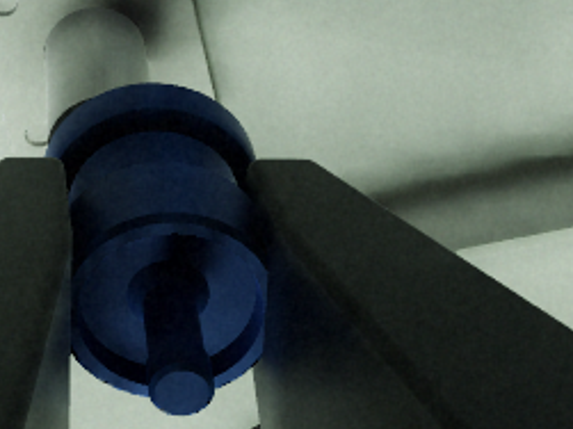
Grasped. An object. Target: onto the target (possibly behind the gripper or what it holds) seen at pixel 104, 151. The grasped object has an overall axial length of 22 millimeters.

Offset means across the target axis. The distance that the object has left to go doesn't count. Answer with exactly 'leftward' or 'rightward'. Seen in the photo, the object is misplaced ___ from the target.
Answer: rightward
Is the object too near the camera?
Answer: Yes
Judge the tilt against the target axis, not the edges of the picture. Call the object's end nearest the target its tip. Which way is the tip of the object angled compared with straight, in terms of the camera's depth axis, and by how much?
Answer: Toward the camera, 1.5°
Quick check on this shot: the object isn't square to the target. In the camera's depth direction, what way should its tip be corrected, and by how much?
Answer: Away from the camera, 1.5°
